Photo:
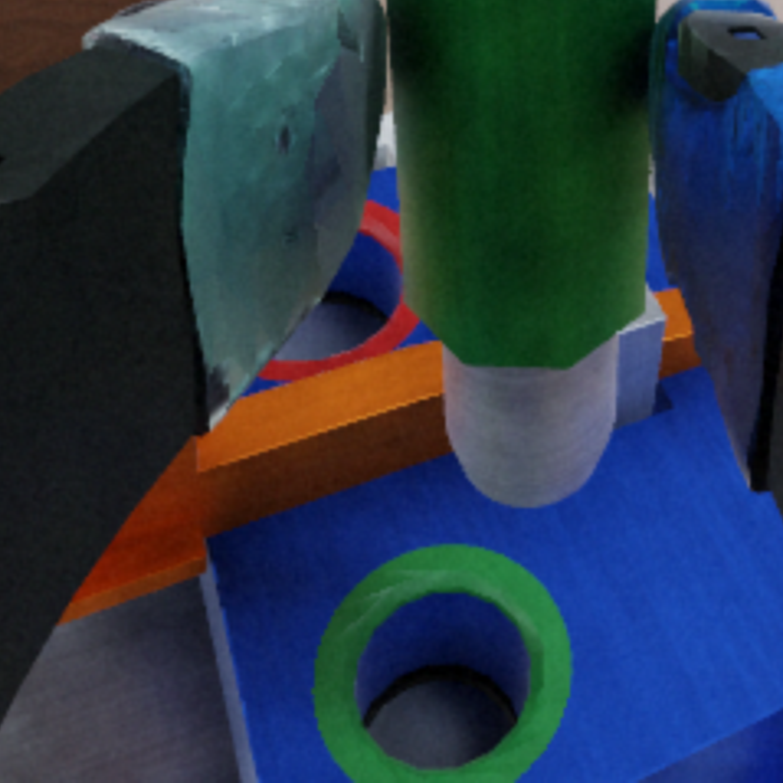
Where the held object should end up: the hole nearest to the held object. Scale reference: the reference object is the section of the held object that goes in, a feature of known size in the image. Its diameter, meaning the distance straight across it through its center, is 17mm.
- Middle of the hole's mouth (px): (444, 666)
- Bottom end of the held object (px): (531, 443)
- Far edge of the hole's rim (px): (454, 574)
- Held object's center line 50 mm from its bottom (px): (528, 44)
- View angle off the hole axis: 31°
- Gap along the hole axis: 27.3 mm
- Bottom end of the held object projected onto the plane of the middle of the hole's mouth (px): (513, 615)
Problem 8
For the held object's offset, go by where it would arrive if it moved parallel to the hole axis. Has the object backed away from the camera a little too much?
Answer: Yes
